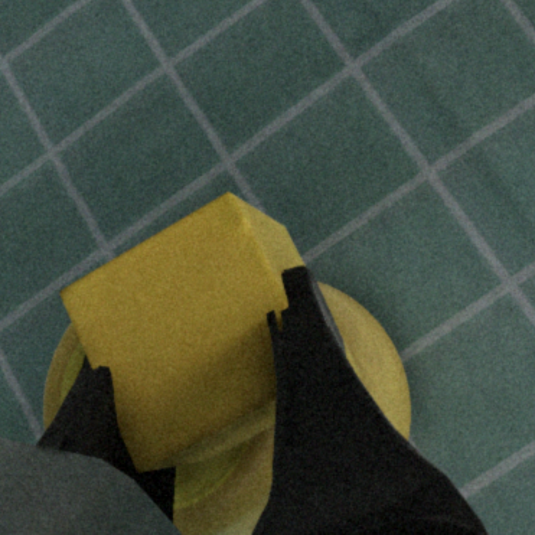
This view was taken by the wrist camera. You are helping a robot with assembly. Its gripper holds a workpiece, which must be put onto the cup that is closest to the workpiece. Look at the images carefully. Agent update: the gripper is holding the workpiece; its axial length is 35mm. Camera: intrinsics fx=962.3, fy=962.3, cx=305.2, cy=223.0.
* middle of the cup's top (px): (158, 400)
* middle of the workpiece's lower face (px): (247, 341)
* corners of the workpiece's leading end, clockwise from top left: (139, 308), (284, 224), (363, 376), (209, 460)
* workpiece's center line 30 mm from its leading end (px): (193, 331)
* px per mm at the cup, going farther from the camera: 4.5
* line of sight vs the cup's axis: 24°
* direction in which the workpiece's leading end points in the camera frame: [0.25, 0.17, 0.95]
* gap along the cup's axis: 3.7 mm
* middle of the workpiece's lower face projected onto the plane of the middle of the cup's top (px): (253, 342)
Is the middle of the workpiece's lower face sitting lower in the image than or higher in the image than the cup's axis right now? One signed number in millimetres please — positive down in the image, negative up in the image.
-14.4
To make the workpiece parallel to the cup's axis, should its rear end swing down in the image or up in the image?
up
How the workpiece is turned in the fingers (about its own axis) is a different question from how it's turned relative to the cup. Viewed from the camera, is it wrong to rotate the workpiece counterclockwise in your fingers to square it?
Yes
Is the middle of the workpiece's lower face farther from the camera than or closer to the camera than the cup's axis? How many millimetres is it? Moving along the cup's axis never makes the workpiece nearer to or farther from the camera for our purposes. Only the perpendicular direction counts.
closer, 18.5 mm
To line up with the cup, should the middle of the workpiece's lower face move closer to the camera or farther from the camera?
farther
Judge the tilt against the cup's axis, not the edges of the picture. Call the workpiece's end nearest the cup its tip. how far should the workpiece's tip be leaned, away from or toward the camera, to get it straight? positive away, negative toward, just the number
-2°
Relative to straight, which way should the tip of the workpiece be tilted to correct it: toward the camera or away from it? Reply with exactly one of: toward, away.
toward
